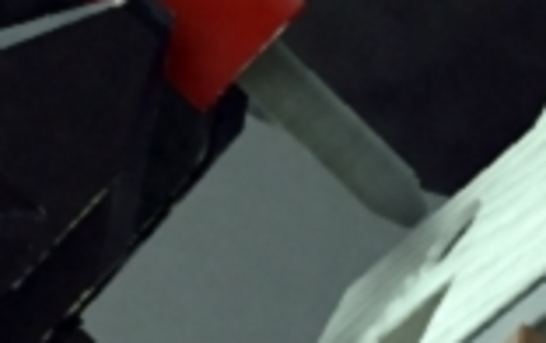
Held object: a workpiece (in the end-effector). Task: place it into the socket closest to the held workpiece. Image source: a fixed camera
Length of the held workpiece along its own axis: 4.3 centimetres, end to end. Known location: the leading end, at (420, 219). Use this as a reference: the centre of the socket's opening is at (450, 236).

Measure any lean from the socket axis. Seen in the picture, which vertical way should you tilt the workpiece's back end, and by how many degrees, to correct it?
Down, 5°
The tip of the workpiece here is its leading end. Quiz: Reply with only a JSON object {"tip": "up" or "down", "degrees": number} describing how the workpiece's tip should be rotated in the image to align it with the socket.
{"tip": "up", "degrees": 5}
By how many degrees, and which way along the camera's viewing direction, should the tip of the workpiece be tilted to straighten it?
7° away from the camera
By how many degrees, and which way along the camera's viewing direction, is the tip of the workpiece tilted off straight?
7° toward the camera
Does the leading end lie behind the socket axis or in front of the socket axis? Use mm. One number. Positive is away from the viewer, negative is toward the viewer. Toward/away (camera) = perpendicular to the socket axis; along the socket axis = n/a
+10.2
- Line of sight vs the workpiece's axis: 87°
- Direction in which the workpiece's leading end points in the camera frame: [0.72, 0.69, 0.11]
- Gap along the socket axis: 1.6 mm
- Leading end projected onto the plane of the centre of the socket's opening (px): (432, 229)
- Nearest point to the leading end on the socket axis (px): (438, 226)
